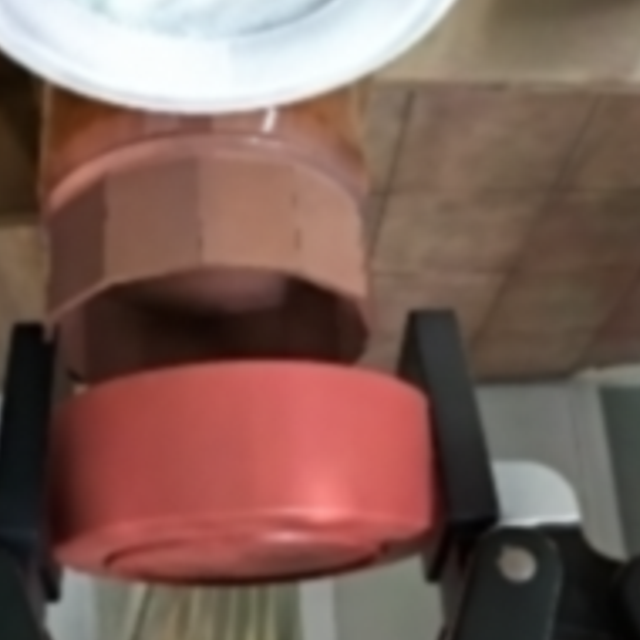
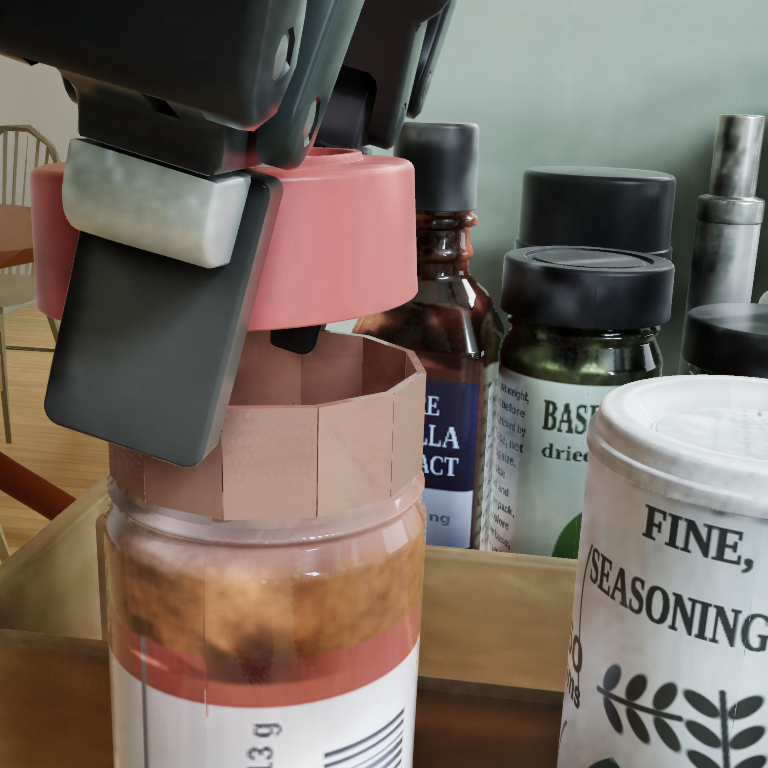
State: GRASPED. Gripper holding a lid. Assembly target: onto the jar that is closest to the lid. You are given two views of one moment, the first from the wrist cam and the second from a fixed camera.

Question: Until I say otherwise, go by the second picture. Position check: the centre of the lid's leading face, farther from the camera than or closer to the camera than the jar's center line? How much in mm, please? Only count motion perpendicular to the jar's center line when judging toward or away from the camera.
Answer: closer, 2.3 mm

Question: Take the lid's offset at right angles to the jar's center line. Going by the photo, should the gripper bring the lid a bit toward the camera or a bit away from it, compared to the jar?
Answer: A bit away from the camera, 2.3 mm.

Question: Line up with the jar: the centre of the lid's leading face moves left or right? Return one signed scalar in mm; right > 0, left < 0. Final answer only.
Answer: 5.4

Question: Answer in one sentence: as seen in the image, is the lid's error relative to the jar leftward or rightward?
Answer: Its error is leftward.
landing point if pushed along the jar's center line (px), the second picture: (232, 365)
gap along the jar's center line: 11.4 mm

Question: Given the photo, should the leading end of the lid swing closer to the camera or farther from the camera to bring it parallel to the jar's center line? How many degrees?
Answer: farther, 0.8°
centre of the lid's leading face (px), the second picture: (231, 293)
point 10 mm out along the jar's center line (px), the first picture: (211, 408)
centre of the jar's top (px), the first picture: (209, 344)
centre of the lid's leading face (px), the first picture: (238, 427)
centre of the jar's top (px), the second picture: (267, 361)
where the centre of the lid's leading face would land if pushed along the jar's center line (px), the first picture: (235, 355)
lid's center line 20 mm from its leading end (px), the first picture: (244, 562)

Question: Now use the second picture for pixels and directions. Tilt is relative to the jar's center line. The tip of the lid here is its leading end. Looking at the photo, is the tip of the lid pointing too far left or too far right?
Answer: It's pointing too far right.

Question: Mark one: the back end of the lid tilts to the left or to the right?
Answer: left
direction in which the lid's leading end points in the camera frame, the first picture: [-0.04, -0.91, 0.41]

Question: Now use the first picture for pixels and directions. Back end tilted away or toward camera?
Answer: away

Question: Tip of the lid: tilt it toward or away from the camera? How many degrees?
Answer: Away, 2.3°
